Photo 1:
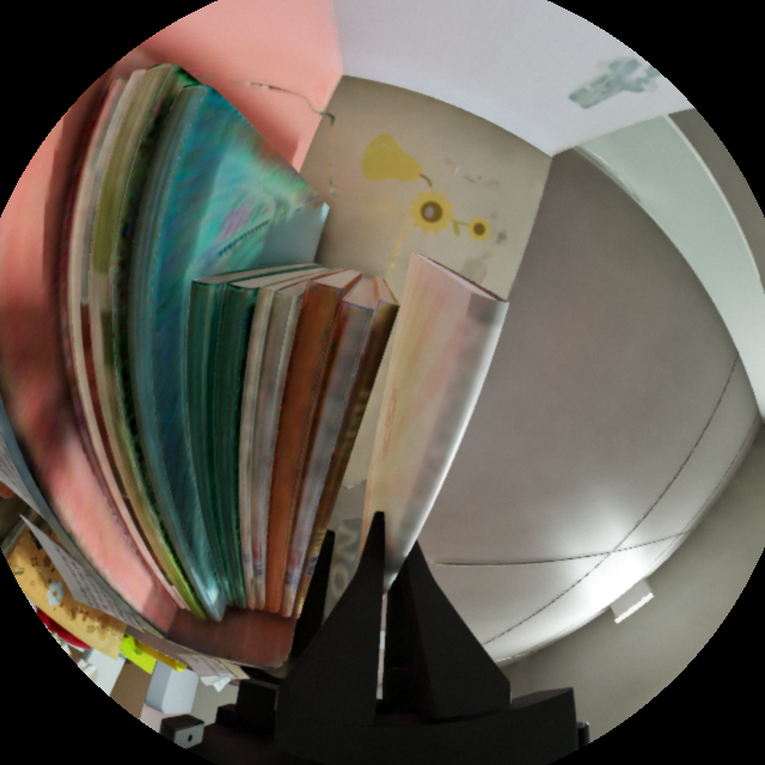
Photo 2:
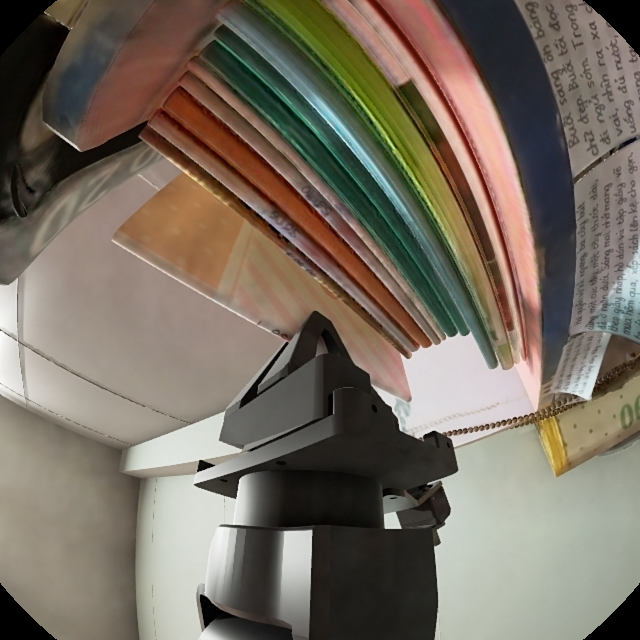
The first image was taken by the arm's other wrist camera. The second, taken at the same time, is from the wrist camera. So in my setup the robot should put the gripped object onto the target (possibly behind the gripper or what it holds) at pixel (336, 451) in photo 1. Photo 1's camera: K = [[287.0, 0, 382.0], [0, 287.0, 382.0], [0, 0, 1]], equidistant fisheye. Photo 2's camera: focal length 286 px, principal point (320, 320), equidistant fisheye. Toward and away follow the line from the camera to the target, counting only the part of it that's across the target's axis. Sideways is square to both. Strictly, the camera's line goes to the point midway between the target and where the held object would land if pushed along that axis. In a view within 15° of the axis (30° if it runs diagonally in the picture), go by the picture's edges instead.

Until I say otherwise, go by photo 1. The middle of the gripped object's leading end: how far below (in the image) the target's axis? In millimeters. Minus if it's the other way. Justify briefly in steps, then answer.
Leading end at (380, 457), target at (336, 451)
Gap along the axis ≈ 23.6 mm
Pushed straight on, it lands at (340, 447)
Its miss has a component of 4.9 px up in the image
Scale that way ≈ 1.65 px/mm
Offset = 4.9 / 1.65 = 3.0 mm
Answer: -3.0
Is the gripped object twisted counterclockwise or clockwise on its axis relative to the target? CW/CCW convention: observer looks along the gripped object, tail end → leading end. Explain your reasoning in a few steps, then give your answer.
Across its leading end, its midline runs from (360, 546) to (423, 259)
Matched to the target, that would run from (359, 555) to (420, 258)
So it's rolled about 5° counterclockwise
Answer: Counterclockwise
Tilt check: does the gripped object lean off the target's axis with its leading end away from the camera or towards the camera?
Away
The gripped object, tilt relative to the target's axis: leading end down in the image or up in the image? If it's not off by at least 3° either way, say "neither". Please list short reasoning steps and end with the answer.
Leading end at (380, 457)
10 mm back along its center line: (398, 459)
If it were straight, that would be at (397, 460)
The difference has a component of 1.4 px up in the image
At about 1.73 px/mm, that's 1.4 / 1.73 = 0.8 mm
Its tail end leans asin(0.8 / 10) = 5° that way, so its leading end points down in the image
Answer: Down
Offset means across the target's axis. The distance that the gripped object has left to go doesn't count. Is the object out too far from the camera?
No
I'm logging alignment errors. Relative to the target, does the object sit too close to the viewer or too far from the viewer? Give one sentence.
It sits too close to the viewer.
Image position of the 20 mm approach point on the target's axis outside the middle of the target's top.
(366, 458)
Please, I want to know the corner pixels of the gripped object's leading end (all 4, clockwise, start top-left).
(411, 251), (476, 295), (351, 636), (367, 478)
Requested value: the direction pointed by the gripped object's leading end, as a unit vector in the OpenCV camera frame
[-0.99, -0.16, -0.05]
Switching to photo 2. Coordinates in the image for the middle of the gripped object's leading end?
(303, 259)
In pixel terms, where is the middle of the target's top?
(310, 210)
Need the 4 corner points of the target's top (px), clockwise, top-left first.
(136, 137), (223, 93), (369, 242), (405, 360)
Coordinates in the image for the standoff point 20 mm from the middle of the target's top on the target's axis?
(289, 226)
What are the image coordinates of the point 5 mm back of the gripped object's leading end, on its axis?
(299, 263)
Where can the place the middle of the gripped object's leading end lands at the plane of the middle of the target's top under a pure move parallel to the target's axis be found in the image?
(329, 241)
